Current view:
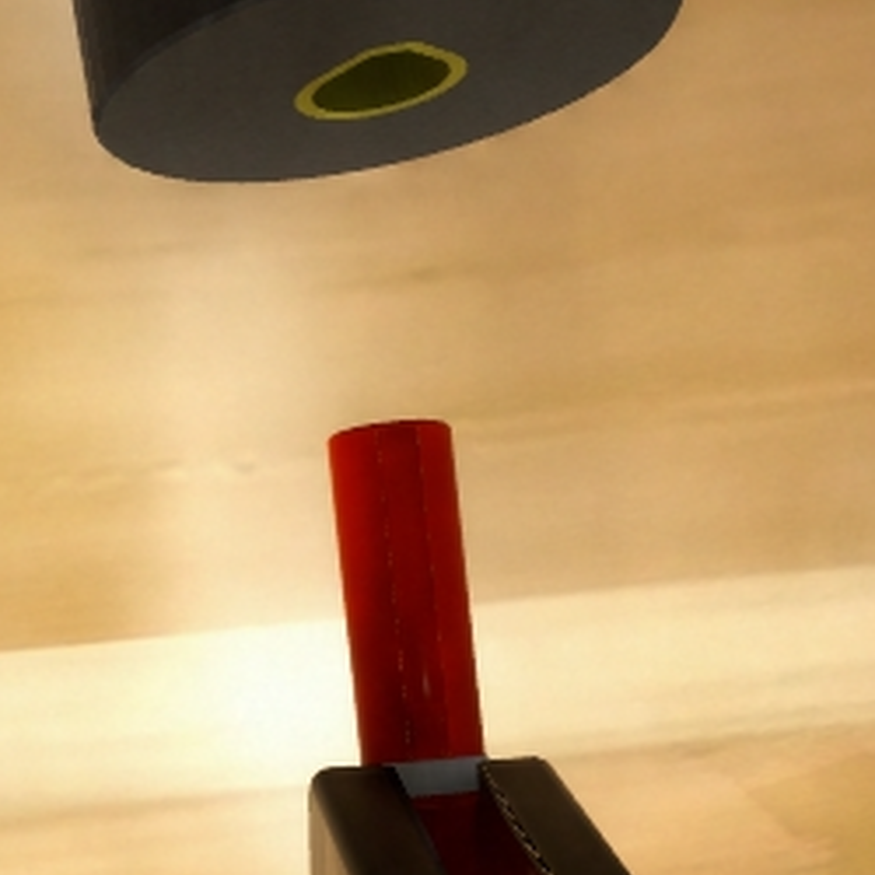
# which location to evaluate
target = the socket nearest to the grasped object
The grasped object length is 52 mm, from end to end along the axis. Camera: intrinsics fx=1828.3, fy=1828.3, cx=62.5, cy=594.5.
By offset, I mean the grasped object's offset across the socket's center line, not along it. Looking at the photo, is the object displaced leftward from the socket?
Yes

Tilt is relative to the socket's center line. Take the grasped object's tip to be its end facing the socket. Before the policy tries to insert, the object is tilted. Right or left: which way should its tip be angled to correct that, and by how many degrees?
Left, 4.0 degrees
